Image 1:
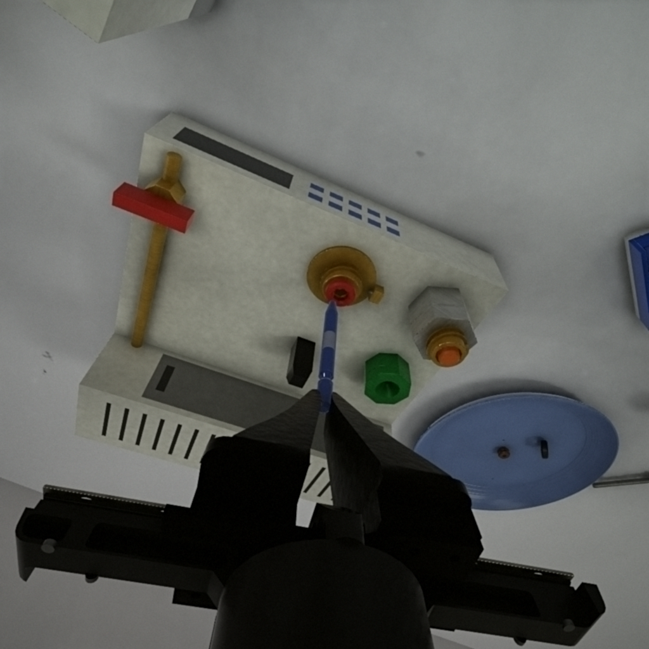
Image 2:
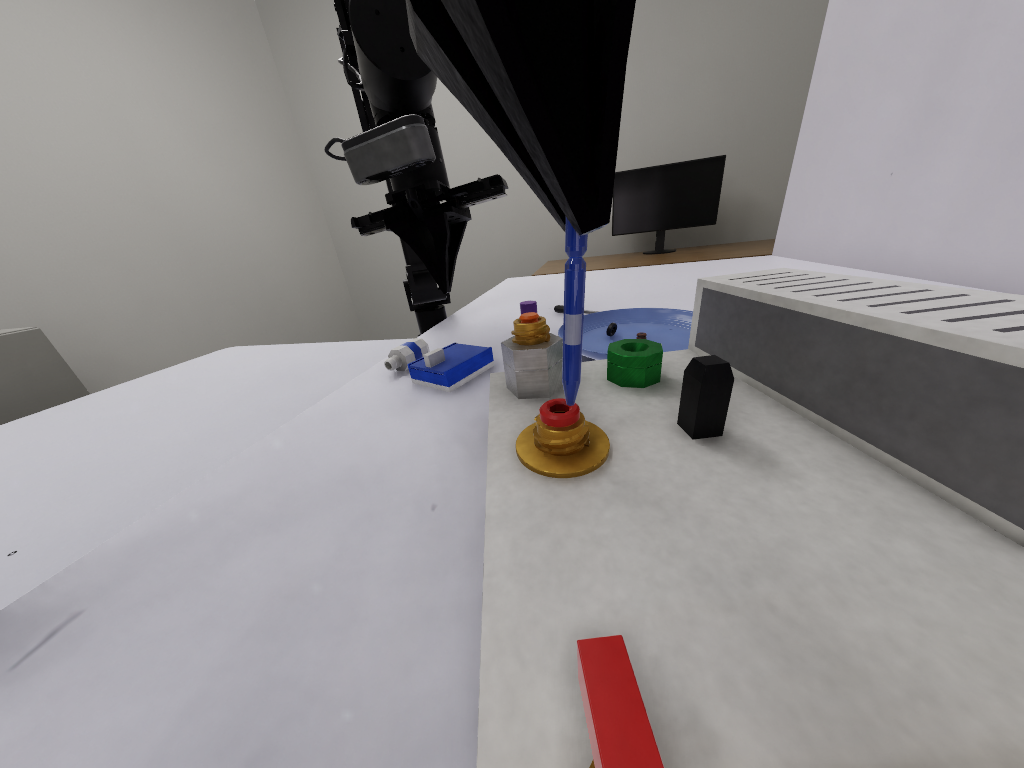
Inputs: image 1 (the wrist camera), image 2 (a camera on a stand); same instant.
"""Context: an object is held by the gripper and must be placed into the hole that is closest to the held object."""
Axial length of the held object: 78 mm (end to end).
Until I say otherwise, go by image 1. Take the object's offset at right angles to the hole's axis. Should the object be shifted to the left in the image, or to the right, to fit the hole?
It should be shifted to the right.
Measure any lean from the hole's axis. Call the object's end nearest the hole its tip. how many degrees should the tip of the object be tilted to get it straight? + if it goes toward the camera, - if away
-4.0°
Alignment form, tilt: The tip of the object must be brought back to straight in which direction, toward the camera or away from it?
The tip must be brought back 4.0° away from the camera.
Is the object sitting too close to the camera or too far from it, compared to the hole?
Too far
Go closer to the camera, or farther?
Closer.
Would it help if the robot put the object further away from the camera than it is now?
No
